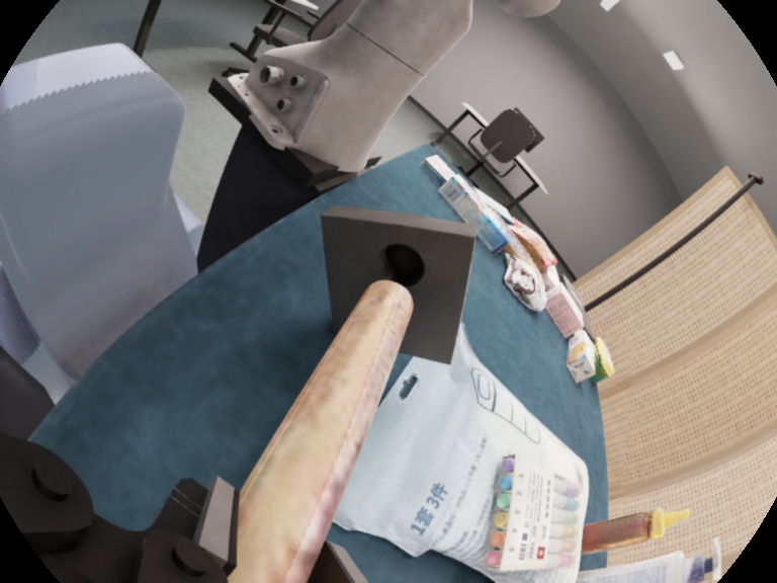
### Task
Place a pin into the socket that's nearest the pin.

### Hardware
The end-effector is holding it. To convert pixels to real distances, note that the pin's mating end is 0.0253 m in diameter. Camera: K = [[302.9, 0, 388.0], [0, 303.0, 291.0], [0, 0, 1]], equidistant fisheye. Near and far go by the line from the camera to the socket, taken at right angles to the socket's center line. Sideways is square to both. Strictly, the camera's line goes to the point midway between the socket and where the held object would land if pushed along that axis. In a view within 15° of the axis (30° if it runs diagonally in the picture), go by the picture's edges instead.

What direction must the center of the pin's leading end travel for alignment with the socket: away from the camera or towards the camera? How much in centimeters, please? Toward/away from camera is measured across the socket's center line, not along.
0.5 cm towards

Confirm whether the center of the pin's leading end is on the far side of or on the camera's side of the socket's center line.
Far side

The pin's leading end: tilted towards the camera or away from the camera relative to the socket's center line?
Away

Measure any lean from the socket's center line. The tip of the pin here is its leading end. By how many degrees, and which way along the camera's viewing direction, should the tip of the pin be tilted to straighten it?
5° toward the camera

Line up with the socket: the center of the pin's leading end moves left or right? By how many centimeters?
0.5 cm left

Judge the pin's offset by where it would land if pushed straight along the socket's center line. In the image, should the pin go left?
Yes

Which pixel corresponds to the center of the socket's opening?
(400, 266)

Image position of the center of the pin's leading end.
(389, 300)

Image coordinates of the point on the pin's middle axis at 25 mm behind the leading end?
(374, 329)

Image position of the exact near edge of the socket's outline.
(411, 247)

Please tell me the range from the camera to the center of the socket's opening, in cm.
16.8 cm

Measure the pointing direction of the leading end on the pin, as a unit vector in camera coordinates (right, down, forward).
[0.26, -0.49, 0.83]

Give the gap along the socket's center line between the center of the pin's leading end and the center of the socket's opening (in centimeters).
2.4

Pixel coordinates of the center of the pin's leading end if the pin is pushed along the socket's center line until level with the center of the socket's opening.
(403, 276)
